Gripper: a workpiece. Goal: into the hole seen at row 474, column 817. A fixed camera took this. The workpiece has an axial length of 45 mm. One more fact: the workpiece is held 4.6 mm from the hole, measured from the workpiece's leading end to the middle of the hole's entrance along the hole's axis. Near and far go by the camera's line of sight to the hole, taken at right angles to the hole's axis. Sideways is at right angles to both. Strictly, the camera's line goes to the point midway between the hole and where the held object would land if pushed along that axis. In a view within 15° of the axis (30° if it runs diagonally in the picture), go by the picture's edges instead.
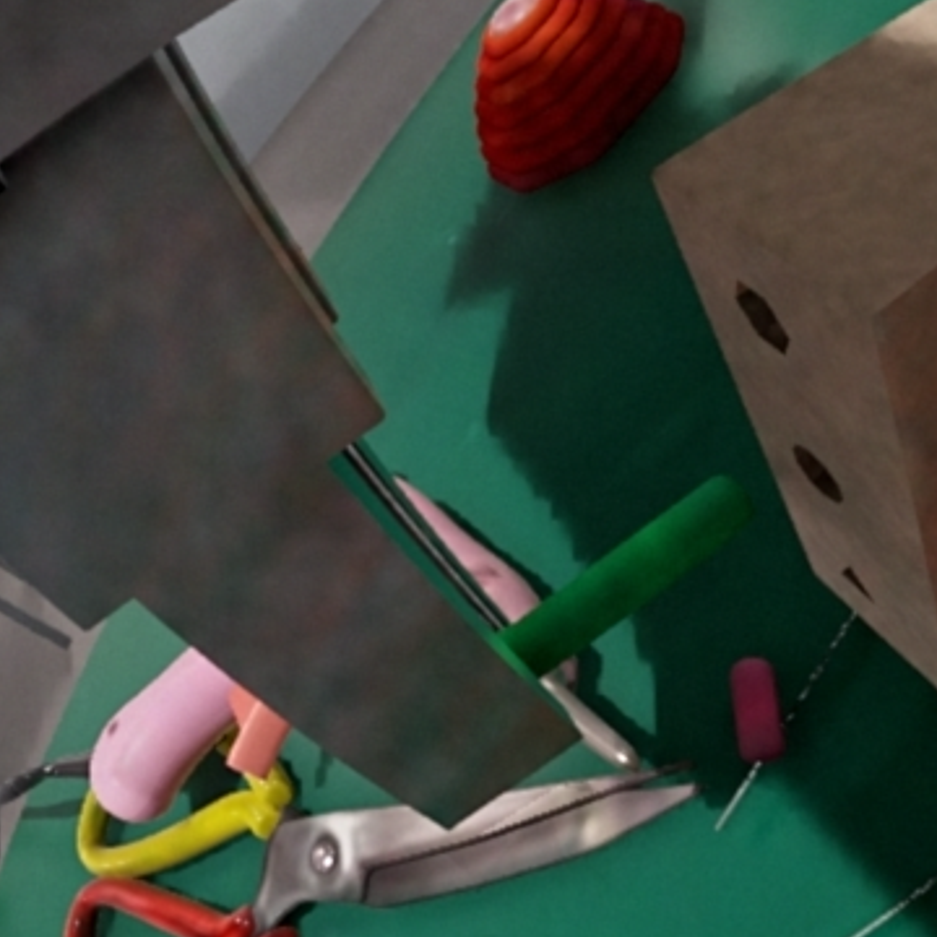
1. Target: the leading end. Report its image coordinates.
[742, 492]

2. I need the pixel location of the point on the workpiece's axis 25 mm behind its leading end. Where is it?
[535, 645]

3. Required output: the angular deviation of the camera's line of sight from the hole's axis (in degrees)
76°

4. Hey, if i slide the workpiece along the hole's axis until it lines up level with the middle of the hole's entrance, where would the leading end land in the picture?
[778, 464]

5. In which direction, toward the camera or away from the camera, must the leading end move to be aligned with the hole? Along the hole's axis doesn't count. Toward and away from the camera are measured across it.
toward

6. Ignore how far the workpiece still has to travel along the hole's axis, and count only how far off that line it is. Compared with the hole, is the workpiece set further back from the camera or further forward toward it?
Further back

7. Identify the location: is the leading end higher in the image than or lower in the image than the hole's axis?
higher

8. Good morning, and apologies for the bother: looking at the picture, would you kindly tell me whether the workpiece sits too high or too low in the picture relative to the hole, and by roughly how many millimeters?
Too high, by 3.0 mm
